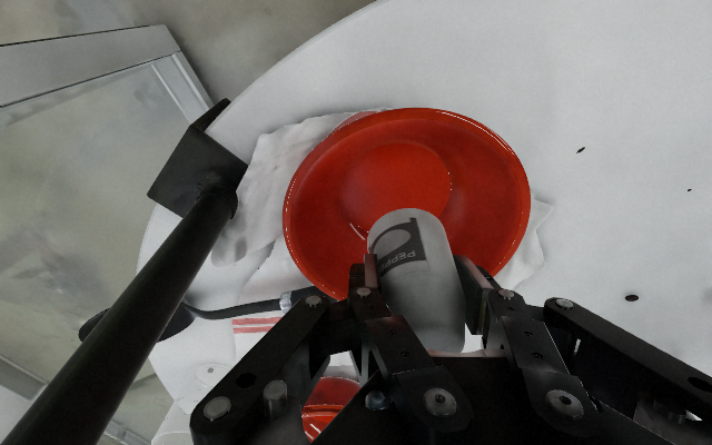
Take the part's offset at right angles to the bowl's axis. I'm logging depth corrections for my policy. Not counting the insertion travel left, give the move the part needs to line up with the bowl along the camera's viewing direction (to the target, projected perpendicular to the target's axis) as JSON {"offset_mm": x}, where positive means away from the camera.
{"offset_mm": 16.2}
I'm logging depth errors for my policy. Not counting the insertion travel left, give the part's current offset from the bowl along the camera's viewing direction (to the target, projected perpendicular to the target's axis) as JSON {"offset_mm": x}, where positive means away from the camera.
{"offset_mm": -16.2}
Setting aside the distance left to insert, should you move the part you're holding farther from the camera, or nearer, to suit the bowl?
Farther
